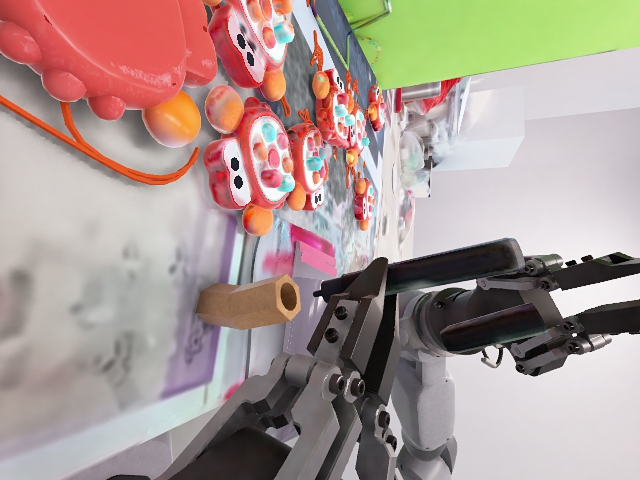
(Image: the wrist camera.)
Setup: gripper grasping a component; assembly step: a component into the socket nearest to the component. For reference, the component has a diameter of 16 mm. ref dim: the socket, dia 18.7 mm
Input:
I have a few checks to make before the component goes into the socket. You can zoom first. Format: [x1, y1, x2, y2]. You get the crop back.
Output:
[220, 220, 420, 420]
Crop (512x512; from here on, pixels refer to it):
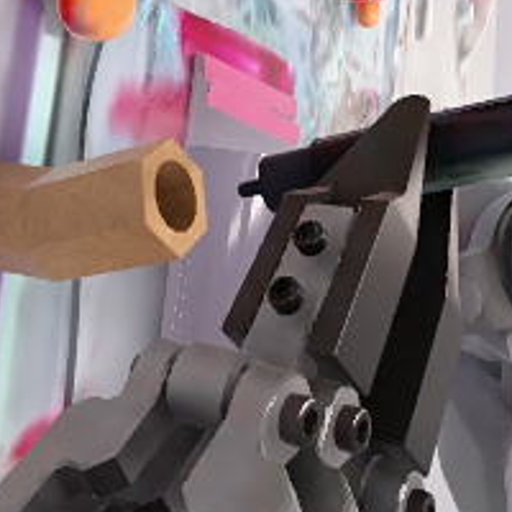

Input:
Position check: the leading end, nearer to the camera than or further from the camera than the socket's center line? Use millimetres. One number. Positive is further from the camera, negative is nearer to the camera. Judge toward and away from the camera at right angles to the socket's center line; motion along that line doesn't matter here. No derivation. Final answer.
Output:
-10.7

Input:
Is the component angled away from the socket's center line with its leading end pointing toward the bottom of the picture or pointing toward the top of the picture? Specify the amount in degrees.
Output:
up, 1.0 degrees

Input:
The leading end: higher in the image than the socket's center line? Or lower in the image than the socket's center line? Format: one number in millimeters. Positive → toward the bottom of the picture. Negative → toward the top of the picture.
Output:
2.3

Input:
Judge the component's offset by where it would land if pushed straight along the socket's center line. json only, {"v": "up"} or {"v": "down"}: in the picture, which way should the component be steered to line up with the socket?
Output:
{"v": "up"}

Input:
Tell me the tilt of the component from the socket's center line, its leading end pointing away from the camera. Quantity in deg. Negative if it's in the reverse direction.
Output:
-0.1

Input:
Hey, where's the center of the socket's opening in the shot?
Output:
[176, 195]

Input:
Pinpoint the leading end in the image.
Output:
[238, 191]

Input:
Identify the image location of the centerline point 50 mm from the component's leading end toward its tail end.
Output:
[458, 146]

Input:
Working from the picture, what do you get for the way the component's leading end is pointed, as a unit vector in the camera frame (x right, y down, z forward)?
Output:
[-0.87, 0.26, 0.41]

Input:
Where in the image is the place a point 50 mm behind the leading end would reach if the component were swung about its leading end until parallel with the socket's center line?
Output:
[456, 142]

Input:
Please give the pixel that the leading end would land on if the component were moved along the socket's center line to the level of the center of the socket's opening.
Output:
[154, 210]
